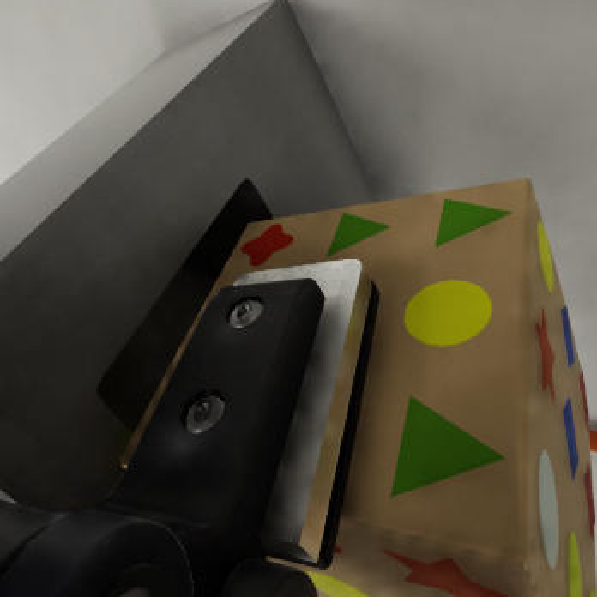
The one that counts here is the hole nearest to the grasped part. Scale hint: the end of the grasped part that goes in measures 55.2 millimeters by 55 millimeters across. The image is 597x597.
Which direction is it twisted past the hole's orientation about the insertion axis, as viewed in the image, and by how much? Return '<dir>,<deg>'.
counterclockwise,2.3
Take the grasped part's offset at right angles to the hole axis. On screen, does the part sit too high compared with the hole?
No
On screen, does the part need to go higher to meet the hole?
Yes
